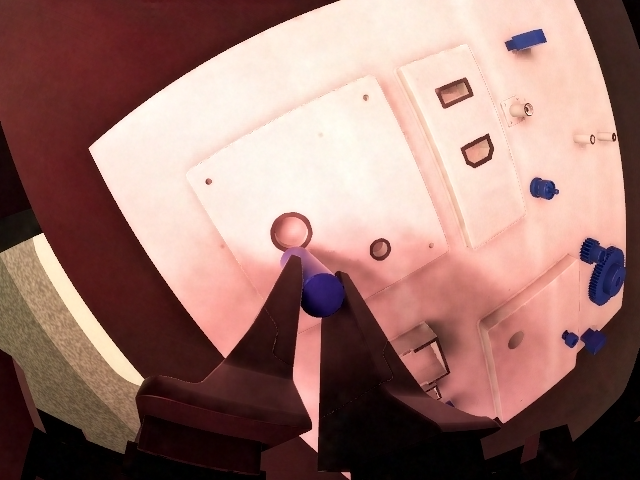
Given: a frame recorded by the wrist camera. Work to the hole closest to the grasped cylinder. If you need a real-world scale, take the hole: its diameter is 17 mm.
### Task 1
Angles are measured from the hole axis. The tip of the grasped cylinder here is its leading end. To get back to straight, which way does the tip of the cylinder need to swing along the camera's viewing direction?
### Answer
Toward the camera

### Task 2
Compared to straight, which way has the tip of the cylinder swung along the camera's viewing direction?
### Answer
Away from the camera

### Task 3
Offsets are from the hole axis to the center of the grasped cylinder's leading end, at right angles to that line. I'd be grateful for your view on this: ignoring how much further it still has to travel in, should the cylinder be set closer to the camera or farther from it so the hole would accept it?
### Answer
closer

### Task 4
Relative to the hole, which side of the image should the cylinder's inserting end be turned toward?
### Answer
Right
